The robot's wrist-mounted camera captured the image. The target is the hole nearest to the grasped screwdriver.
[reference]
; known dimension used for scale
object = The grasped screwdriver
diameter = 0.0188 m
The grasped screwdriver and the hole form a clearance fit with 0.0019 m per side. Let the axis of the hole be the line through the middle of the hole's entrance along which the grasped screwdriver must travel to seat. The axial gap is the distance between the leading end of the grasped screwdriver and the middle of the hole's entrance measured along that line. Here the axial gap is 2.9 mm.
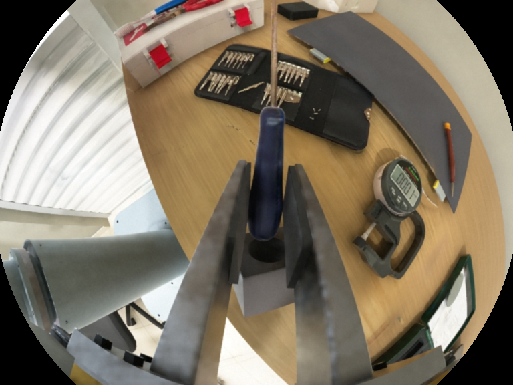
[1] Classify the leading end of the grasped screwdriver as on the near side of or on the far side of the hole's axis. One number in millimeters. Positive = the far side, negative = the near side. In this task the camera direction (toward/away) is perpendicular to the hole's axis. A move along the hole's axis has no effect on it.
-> +6.5
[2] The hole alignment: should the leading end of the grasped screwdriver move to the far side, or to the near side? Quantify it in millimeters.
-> 6.5 mm to the near side
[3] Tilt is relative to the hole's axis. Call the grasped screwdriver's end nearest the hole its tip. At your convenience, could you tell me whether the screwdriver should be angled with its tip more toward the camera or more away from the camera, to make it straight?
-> Away
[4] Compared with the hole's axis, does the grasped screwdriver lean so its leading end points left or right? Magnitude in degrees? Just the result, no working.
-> 1 degree left
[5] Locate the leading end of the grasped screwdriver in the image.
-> x=262, y=237
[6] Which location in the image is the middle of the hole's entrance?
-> x=268, y=248
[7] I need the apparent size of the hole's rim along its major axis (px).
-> 40
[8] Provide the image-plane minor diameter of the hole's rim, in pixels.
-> 26
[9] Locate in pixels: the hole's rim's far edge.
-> x=268, y=236
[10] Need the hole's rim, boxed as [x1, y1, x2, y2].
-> [248, 236, 288, 262]
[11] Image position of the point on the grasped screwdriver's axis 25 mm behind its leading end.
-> x=265, y=196
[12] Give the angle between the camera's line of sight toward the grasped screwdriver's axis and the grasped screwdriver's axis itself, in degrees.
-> 60
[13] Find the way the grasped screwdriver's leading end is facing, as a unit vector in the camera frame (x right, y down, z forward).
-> [-0.05, 0.96, 0.28]
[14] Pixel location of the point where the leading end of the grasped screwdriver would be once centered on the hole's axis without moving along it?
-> x=268, y=244
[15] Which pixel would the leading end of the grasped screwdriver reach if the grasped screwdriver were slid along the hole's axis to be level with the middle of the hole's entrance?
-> x=262, y=241
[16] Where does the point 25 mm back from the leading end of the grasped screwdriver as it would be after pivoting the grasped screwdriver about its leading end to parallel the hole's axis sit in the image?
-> x=264, y=198
